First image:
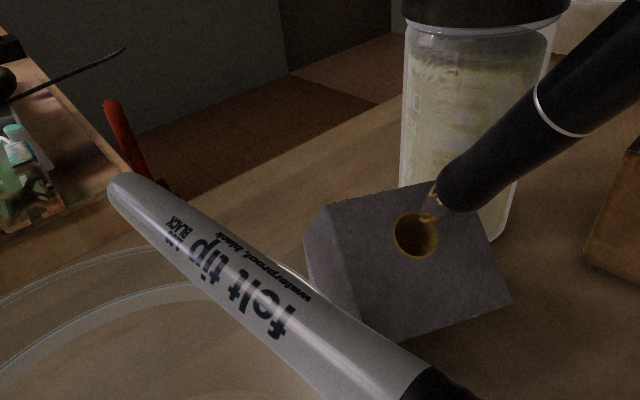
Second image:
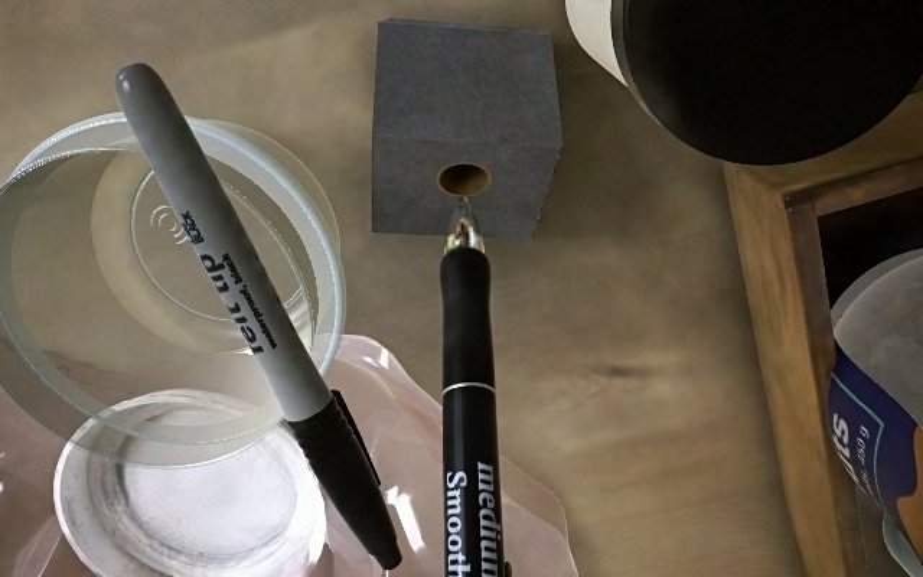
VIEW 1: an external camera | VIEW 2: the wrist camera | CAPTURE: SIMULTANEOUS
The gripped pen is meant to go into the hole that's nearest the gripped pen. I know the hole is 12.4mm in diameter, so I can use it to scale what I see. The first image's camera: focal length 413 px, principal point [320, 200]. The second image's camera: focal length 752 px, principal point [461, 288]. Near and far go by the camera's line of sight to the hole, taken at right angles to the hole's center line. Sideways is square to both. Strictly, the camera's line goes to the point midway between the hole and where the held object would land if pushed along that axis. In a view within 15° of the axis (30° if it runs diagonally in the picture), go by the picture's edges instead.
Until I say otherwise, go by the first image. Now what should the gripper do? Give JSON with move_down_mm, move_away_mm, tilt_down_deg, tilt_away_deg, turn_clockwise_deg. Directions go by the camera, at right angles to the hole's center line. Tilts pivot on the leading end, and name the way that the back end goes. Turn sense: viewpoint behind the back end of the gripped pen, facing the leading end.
{"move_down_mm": 2.8, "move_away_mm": 0.0, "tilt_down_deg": 3, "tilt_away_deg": -1, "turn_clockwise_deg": 0}

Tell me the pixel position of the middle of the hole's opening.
[415, 234]

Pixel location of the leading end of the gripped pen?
[423, 218]

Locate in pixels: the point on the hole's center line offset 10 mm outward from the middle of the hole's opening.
[431, 225]

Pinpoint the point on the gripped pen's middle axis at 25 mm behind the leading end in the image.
[472, 179]

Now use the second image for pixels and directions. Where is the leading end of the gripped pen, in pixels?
[462, 199]

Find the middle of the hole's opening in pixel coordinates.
[463, 180]

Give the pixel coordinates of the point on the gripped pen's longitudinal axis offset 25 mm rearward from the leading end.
[465, 284]

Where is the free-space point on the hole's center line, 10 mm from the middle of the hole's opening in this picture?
[464, 212]

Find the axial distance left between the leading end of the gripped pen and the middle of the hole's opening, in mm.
8.2

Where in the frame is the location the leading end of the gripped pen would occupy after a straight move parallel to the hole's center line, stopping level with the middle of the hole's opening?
[462, 173]

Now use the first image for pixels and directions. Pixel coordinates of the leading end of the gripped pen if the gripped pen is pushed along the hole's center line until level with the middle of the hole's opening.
[410, 226]
